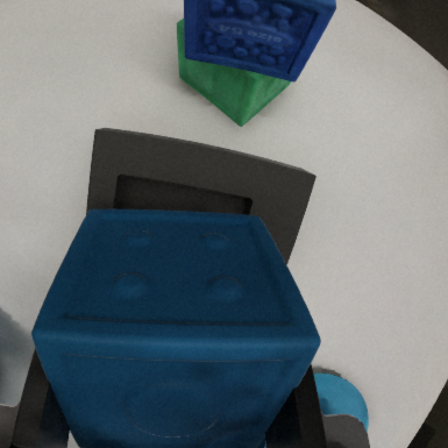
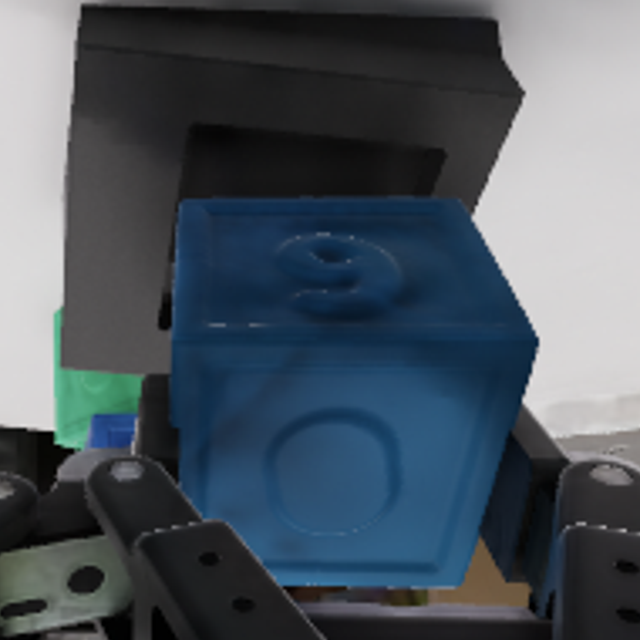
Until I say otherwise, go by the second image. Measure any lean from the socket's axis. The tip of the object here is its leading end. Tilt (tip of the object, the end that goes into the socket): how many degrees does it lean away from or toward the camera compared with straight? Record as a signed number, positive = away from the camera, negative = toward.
7.9°

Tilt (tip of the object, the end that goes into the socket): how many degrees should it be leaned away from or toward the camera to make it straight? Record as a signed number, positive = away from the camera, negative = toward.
-7.9°

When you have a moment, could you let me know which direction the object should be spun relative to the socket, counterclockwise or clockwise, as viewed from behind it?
Clockwise

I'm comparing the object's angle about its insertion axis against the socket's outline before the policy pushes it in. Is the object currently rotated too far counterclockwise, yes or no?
Yes.
